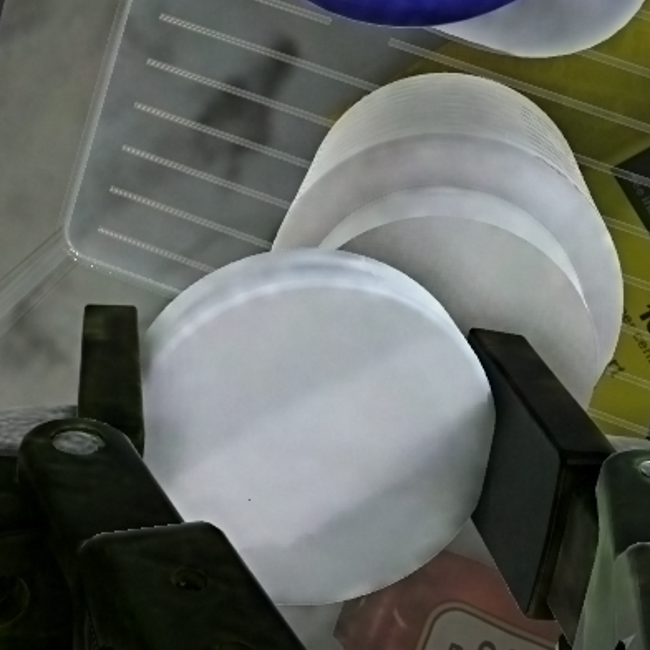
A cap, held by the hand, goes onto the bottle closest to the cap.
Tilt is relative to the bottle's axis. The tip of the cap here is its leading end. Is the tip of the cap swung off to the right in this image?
No.
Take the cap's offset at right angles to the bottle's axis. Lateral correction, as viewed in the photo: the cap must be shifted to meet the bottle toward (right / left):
Right
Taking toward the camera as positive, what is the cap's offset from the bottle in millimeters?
-6.7 mm
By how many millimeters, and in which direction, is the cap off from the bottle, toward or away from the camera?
6.7 mm away from the camera
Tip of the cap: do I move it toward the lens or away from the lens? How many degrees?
Away from the lens, 3°
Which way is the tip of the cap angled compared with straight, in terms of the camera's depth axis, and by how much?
Toward the camera, 3°
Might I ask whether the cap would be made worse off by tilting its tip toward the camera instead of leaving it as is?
Yes
